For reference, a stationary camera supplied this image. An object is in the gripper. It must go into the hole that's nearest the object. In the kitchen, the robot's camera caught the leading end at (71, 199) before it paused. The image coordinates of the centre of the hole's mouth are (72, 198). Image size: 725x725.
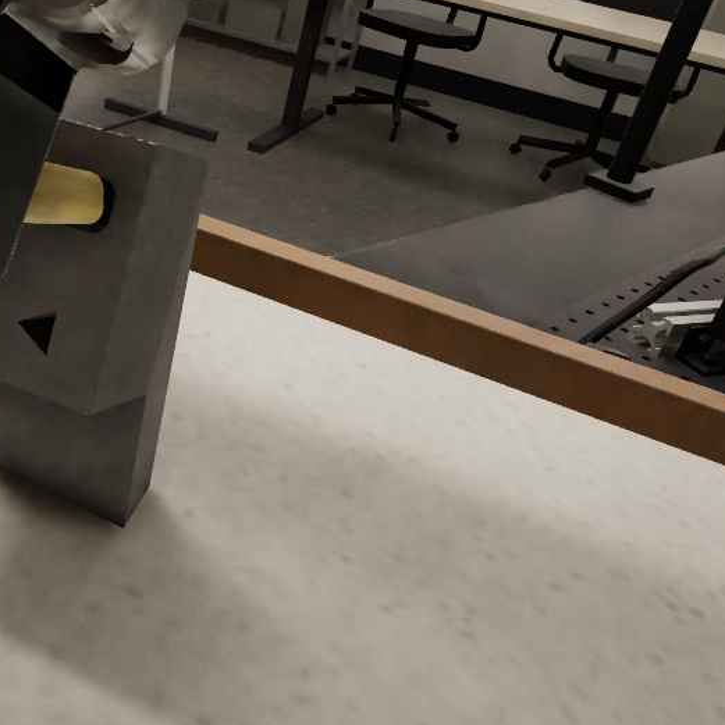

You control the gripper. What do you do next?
Turn the object 15.1° clockwise, as seen from its rear end. Move the object 2 mm farther from the camera. Then slide it straight in.

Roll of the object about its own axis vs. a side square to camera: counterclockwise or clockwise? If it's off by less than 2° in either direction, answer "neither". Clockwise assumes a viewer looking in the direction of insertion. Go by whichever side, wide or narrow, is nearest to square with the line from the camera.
counterclockwise

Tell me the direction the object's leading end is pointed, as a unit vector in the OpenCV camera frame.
[0.32, -0.07, 0.94]

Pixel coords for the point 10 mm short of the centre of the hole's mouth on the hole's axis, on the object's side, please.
(39, 193)

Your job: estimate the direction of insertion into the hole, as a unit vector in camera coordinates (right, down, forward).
[0.33, -0.08, 0.94]

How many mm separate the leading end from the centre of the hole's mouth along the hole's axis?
5 mm

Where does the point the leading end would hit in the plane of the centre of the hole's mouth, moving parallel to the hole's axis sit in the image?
(85, 201)
